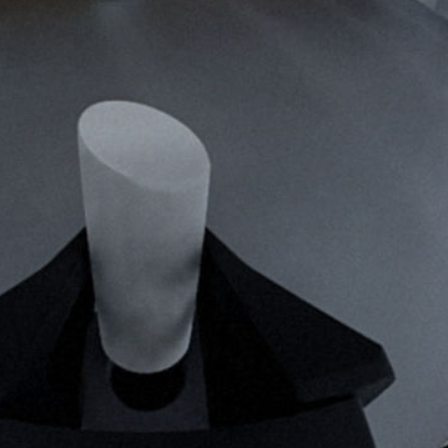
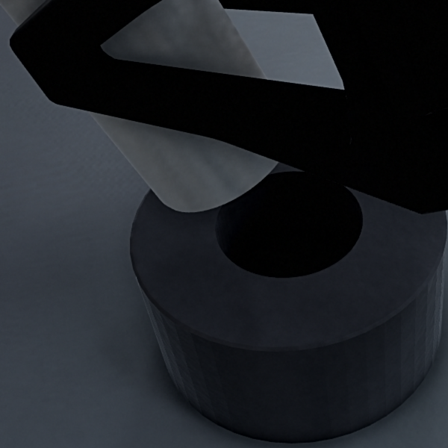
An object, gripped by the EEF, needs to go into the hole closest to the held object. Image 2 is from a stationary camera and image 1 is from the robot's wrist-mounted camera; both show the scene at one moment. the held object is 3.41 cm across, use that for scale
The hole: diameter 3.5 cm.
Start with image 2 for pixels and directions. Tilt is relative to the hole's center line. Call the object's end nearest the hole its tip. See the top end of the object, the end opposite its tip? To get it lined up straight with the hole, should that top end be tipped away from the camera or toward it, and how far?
Toward the camera, 8 degrees.
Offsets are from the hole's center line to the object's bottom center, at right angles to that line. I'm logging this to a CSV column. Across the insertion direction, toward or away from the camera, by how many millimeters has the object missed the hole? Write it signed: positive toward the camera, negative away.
-3.4
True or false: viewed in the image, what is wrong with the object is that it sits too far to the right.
False
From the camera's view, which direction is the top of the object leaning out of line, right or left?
Left
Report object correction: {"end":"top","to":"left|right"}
{"end":"top","to":"right"}
